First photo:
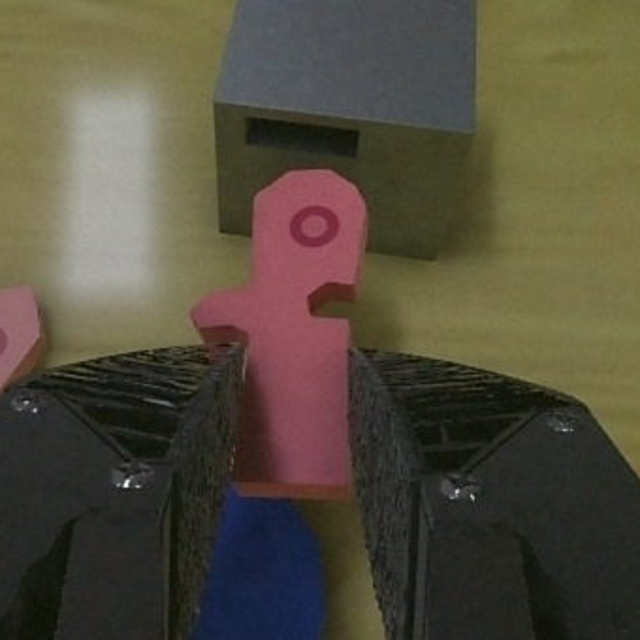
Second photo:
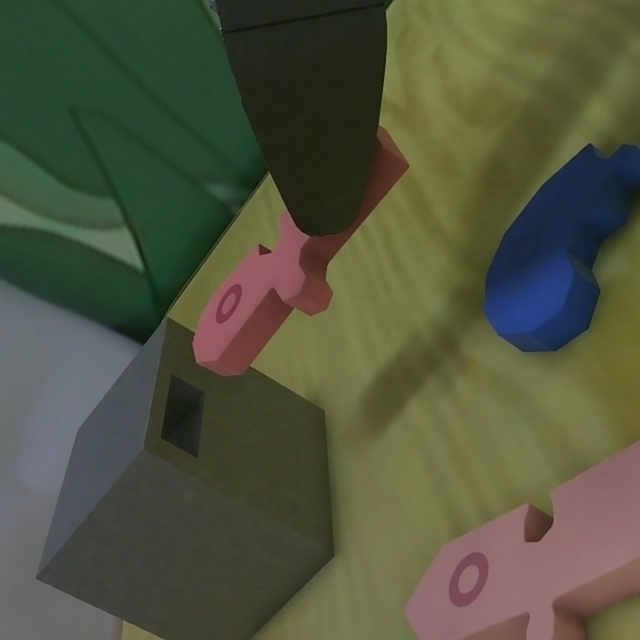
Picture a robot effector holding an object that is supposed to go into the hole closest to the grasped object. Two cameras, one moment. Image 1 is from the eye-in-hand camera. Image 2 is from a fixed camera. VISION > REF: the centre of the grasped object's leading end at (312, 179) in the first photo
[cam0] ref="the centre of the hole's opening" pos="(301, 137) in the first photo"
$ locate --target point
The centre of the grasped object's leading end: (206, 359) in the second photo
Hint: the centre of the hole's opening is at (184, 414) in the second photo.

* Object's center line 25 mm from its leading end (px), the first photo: (305, 282)
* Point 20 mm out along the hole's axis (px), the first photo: (289, 210)
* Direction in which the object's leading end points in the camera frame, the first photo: [0.07, -0.79, 0.60]
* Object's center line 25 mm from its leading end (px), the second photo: (270, 280)
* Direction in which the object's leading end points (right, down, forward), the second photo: [-0.61, 0.72, 0.34]
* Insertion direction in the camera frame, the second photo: [-0.60, 0.70, 0.39]
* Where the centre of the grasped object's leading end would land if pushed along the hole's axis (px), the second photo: (174, 398)
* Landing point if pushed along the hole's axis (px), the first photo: (319, 131)
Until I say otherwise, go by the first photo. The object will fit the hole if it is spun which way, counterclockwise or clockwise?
clockwise
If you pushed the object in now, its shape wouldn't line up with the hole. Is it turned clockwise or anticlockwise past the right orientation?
It's turned anticlockwise past it.
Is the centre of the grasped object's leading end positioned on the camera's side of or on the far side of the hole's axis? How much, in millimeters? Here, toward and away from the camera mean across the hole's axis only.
3.1 mm to the camera's side
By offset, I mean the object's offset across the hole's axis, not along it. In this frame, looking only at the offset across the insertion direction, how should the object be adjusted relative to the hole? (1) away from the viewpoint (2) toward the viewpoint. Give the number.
1
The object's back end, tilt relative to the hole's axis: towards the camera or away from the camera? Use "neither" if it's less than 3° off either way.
neither
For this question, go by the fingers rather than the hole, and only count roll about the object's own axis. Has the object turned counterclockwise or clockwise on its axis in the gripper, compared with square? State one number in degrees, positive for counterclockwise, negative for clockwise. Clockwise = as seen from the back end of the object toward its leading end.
8
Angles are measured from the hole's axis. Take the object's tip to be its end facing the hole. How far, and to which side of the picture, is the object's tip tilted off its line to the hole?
3° to the left
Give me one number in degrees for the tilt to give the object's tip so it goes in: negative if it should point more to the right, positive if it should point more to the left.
-3°
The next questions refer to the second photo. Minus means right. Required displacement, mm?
-4.1 mm
